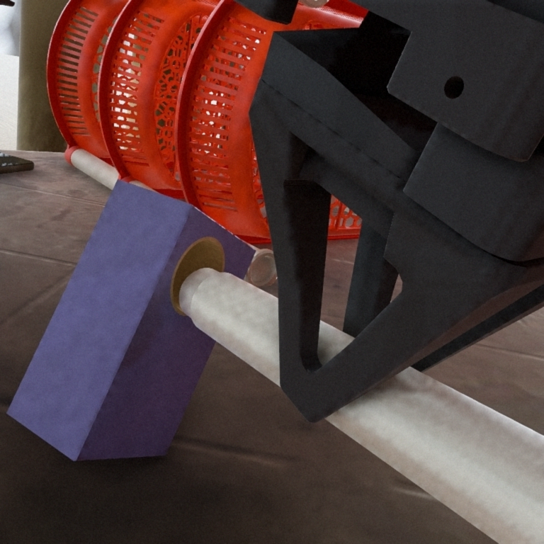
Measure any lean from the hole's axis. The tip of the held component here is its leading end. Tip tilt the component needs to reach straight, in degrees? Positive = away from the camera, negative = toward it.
-17°

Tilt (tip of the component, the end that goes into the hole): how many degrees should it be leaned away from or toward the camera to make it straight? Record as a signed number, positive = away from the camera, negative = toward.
-17°

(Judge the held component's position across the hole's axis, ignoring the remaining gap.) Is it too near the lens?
Yes

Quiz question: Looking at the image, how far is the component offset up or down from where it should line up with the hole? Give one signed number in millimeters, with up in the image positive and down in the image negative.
-5 mm

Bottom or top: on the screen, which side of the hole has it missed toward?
bottom

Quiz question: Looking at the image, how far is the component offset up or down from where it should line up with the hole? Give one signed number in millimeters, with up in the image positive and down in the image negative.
-5 mm

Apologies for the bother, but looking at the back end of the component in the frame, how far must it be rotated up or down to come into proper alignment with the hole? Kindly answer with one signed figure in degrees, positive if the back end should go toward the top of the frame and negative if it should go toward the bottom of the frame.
+5°

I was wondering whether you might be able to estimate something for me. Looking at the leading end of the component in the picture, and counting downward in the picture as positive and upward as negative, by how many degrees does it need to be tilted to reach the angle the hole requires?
+5°

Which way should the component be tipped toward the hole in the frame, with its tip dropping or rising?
dropping
